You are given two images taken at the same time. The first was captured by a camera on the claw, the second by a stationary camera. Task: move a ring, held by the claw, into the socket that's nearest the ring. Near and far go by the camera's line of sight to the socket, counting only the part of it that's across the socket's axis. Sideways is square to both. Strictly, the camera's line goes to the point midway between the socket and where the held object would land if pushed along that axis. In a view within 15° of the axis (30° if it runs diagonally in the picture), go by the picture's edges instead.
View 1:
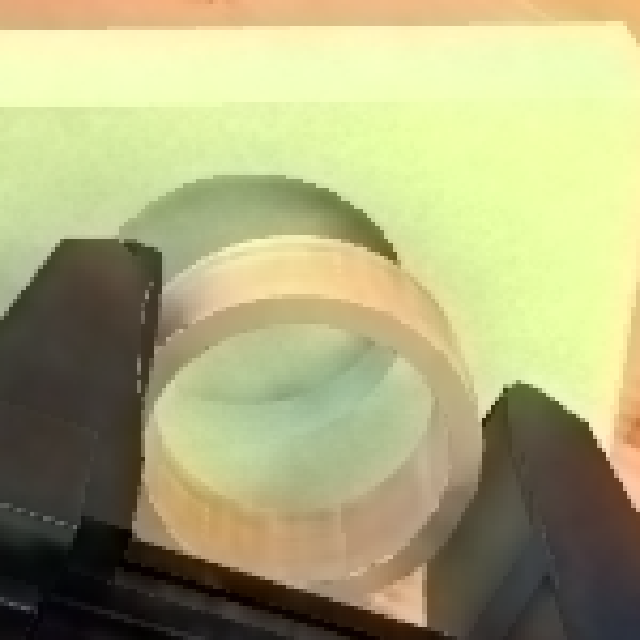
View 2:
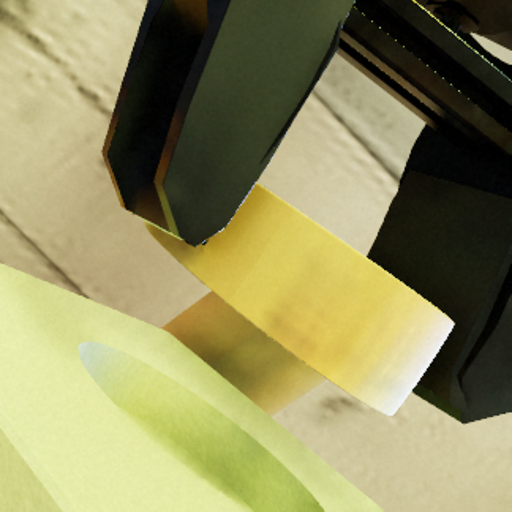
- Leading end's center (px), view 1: [293, 392]
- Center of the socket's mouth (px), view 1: [249, 316]
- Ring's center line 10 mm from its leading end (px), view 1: [295, 437]
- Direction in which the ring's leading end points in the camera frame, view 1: [-0.03, -0.44, 0.90]
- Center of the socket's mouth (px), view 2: [198, 428]
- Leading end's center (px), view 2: [258, 309]
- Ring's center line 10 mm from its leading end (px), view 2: [296, 253]
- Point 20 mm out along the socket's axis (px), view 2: [260, 310]
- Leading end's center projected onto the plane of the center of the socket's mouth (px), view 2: [191, 434]
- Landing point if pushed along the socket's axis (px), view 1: [285, 300]

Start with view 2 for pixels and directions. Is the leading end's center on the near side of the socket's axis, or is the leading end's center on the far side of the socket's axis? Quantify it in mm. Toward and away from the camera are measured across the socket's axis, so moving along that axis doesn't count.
5 mm to the near side

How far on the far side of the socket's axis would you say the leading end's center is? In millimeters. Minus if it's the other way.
-5

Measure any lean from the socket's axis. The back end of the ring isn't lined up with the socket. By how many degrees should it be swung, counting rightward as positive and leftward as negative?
-6°

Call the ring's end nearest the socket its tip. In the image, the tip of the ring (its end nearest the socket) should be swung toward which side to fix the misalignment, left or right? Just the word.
right

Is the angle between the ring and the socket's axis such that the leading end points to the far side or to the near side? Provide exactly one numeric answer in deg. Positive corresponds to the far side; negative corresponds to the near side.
2

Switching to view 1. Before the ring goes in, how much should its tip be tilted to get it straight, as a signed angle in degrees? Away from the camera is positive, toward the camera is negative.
-6°

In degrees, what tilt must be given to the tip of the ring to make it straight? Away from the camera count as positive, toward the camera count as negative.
-6°

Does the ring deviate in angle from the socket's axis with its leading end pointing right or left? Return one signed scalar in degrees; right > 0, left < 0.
1
